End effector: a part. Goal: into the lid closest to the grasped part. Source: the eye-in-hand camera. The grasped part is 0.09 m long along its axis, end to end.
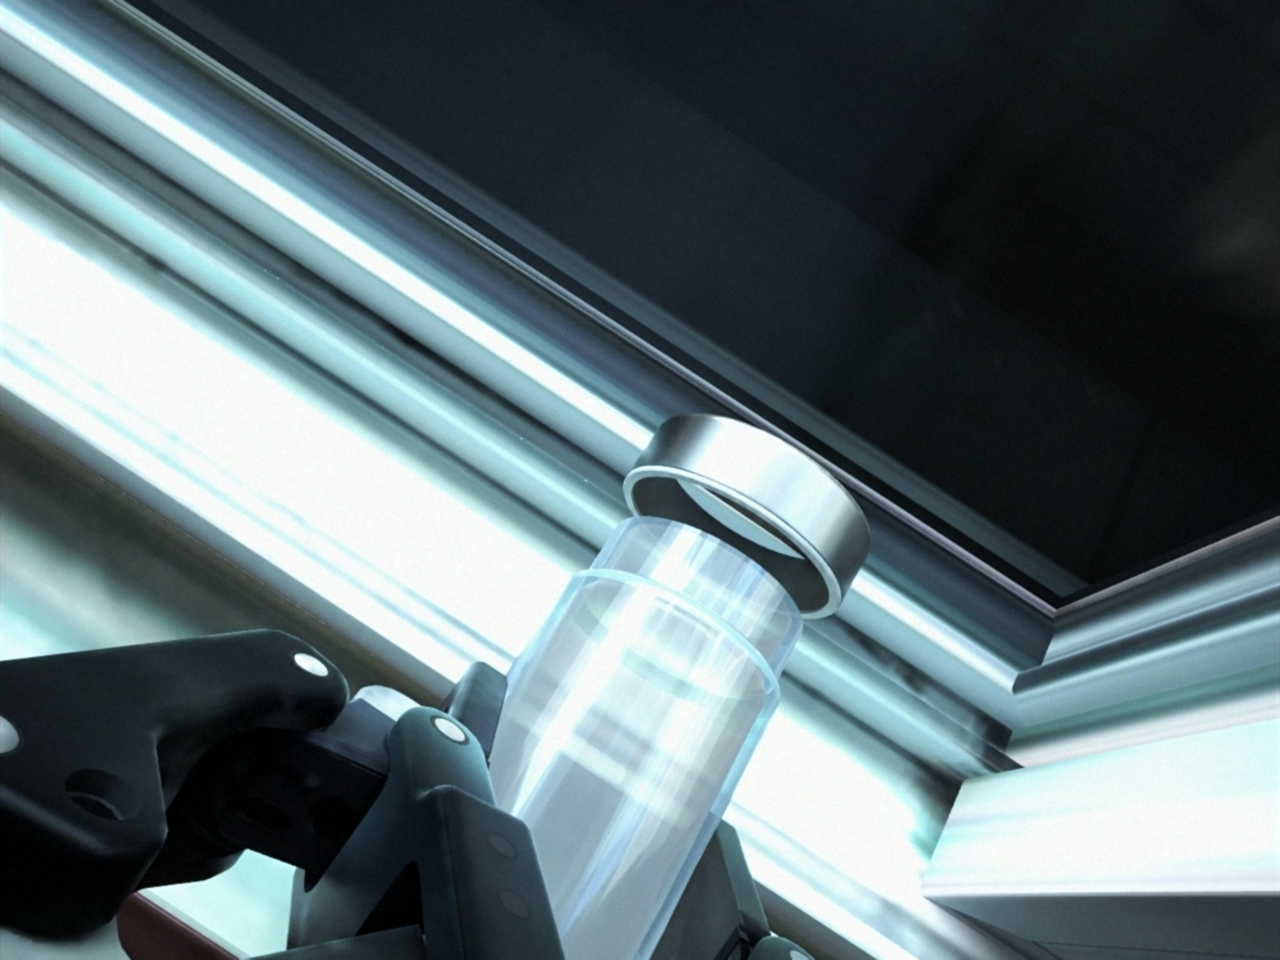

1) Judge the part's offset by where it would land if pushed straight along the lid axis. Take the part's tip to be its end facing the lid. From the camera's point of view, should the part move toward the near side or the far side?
Toward the near side.

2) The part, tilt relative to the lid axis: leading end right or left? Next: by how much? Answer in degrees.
left, 1 degree

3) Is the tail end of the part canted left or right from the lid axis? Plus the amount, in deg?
right, 1 degree

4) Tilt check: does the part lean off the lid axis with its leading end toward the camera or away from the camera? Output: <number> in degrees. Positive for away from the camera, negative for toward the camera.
5
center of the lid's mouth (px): (727, 547)
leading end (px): (705, 583)
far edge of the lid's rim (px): (708, 578)
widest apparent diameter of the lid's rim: 228 px
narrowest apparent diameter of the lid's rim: 80 px
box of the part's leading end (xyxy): [613, 515, 803, 644]
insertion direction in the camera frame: [0.52, -0.78, 0.36]
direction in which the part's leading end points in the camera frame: [0.48, -0.76, 0.44]
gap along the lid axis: 6.2 mm
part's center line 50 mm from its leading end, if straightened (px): (556, 829)
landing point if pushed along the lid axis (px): (722, 555)
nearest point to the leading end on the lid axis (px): (710, 575)
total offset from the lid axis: 5.1 mm
